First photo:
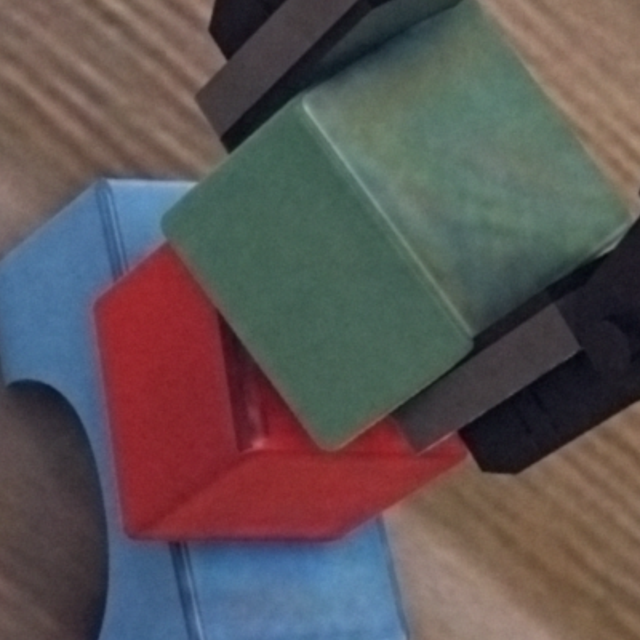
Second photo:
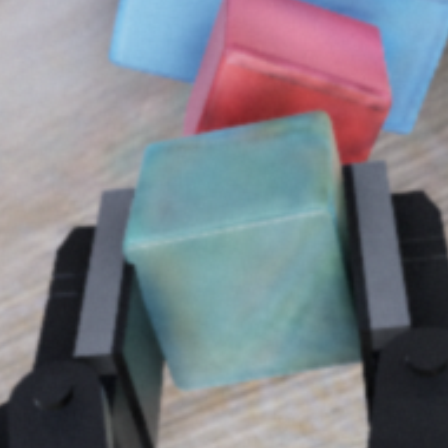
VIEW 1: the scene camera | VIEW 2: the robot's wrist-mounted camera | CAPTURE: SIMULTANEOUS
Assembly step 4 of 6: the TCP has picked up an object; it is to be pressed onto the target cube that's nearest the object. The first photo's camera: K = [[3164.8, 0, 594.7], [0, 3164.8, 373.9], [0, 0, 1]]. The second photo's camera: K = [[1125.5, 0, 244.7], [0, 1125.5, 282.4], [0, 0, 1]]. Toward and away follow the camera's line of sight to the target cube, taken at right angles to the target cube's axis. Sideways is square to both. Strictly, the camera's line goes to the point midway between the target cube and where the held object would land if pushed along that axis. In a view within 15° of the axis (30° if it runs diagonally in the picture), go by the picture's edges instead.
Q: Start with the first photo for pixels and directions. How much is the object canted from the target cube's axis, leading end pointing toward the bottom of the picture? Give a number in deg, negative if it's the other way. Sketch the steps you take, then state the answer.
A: Leading end at [324, 279]
20 mm back along its center line: [425, 201]
If it were straight, that would be at [426, 204]
The difference has a component of 2.9 px toward the top of the picture
At about 9.84 px/mm, that's 2.9 / 9.84 = 0.3 mm
Its tail end leans asin(0.3 / 20) = 1° that way, so its leading end points toward the bottom of the picture
Answer: 1
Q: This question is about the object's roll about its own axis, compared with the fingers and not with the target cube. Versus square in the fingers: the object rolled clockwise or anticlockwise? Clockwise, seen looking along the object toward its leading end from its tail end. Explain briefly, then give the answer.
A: Across its leading end, its midline runs from [238, 163] to [408, 396]
Square in the fingers, that would run from [248, 157] to [400, 402]
So it's rolled about 6° anticlockwise
Answer: Anticlockwise
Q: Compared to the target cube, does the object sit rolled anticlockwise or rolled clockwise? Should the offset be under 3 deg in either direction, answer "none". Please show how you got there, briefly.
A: Across its leading end, its midline runs from [238, 163] to [408, 396]
Matched to the target cube, that would run from [301, 150] to [347, 413]
So it's rolled about 33° anticlockwise
Answer: Anticlockwise
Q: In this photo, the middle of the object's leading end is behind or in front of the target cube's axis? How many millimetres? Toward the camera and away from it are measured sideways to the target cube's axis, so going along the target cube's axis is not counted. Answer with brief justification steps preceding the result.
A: The first photo: leading end at [324, 279], target cube at [349, 326]
The second photo: leading end at [255, 200], target cube at [281, 149]
Let g be the gap along the axis, d the offset away from the first photo's camera, and s the offset downward in the first photo
s ≈ -5.7 mm
In the first photo it looks 0.6 mm out along the axis: 0.64 g + 0.77 d + 0.01 s = 0.6
In the second photo it looks 8.1 mm out along the axis: 0.51 g - 0.84 d - 0.17 s = 8.1
Solving: g = 6.5 mm, d = -4.5 mm
Answer: In front, 4.5 mm
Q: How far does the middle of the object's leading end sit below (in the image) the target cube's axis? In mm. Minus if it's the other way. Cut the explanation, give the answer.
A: -5.7
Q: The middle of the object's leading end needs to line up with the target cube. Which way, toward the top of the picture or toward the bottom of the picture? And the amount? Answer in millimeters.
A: Down, 5.7 mm
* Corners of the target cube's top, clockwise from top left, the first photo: [218, 190], [435, 213], [478, 458], [257, 447]
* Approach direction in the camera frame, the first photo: [-0.58, 0.36, 0.73]
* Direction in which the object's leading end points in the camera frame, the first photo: [-0.58, 0.38, 0.72]
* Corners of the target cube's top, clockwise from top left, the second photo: [224, 48], [397, 104], [332, 239], [172, 192]
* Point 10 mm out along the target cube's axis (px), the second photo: [282, 181]
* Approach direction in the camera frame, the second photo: [0.01, -0.61, 0.79]
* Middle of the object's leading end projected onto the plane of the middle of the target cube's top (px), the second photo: [255, 179]
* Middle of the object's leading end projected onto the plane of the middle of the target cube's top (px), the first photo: [292, 302]
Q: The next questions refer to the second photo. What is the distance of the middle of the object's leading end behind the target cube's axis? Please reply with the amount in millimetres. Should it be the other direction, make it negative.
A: 5.7
